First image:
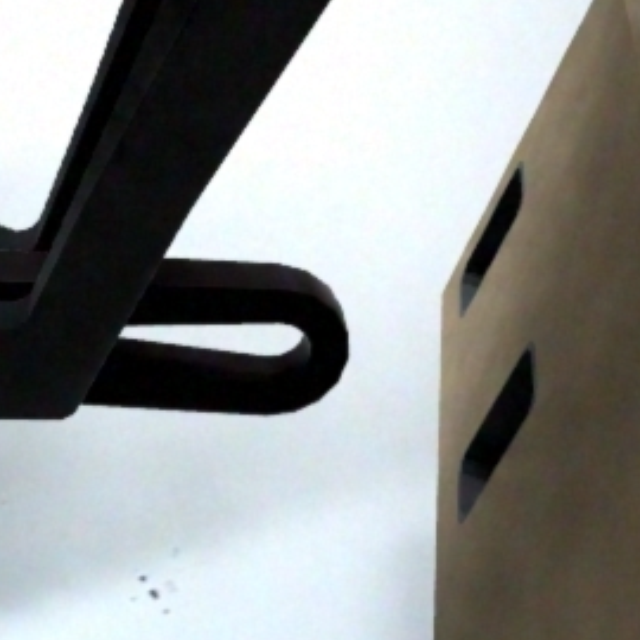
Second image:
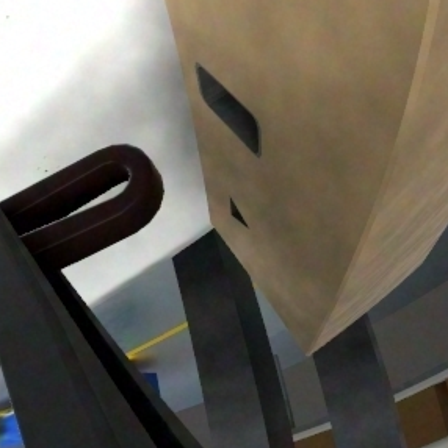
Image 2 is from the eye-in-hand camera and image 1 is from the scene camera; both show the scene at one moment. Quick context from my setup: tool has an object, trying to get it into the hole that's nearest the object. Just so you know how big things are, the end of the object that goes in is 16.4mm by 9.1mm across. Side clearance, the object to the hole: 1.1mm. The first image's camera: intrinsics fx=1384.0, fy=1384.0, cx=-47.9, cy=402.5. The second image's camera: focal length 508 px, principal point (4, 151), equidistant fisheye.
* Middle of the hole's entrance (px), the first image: (495, 434)
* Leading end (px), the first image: (346, 344)
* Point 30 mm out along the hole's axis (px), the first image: (234, 352)
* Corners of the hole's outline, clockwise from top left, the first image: (530, 341), (534, 403), (460, 524), (460, 460)
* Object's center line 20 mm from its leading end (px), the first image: (166, 334)
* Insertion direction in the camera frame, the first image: [0.95, 0.31, -0.10]
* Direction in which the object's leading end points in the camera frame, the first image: [0.99, 0.06, -0.10]
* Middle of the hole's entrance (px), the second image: (227, 109)
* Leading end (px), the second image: (156, 168)
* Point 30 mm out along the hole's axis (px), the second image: (94, 192)
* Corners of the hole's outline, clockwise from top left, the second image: (196, 62), (257, 120), (258, 158), (203, 100)
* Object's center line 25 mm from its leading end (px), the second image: (36, 230)
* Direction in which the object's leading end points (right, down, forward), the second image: [0.82, -0.47, -0.32]
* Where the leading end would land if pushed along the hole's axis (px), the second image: (240, 115)
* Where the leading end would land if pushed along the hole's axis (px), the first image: (510, 395)
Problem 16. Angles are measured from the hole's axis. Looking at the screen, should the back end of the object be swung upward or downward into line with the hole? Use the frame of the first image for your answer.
upward
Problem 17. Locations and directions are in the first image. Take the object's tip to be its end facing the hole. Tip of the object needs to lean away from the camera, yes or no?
No
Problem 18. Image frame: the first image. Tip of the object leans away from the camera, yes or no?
Yes
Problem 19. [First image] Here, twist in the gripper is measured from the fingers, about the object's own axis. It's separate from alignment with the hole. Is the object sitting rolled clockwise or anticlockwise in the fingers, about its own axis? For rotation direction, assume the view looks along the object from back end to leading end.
Anticlockwise
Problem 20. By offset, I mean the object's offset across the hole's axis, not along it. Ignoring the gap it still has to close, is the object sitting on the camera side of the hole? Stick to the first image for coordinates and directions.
Yes
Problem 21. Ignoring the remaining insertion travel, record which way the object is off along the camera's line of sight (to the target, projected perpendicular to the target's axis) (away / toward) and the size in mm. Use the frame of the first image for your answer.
Toward, 1 mm
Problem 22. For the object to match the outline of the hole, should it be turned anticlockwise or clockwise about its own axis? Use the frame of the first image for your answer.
Clockwise
